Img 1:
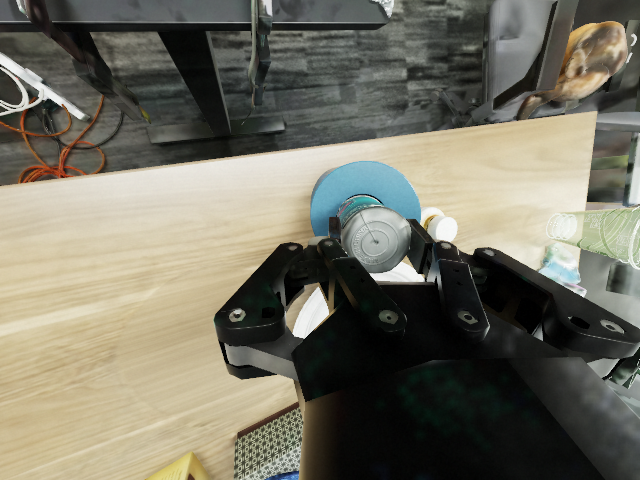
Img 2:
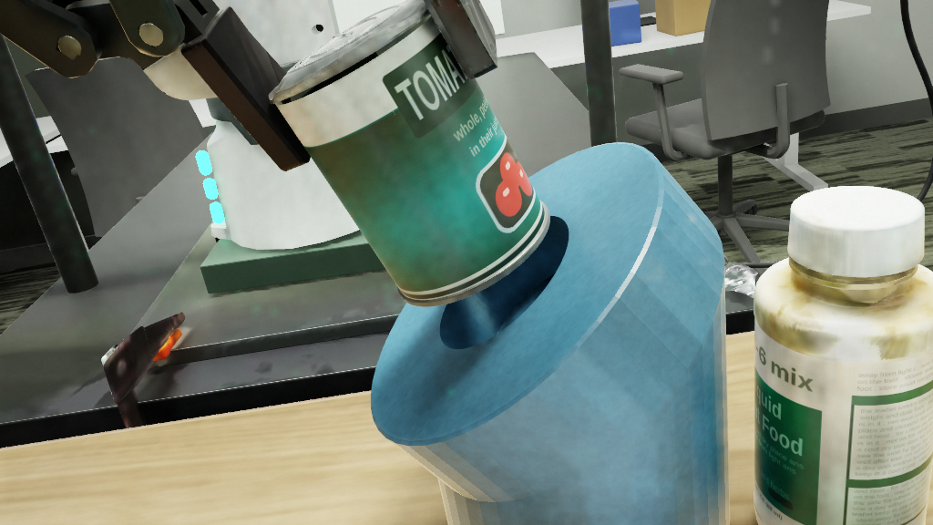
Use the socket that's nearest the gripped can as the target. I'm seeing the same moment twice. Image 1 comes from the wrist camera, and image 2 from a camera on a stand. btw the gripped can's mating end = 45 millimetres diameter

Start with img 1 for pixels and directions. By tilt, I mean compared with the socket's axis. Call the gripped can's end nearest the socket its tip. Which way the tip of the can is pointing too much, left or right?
It points too much to the left.

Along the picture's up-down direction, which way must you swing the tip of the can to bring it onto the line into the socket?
Upward

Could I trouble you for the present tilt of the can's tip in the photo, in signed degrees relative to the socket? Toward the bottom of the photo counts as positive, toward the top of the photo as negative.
+2°

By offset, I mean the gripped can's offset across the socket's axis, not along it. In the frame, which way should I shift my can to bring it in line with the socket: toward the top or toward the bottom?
bottom
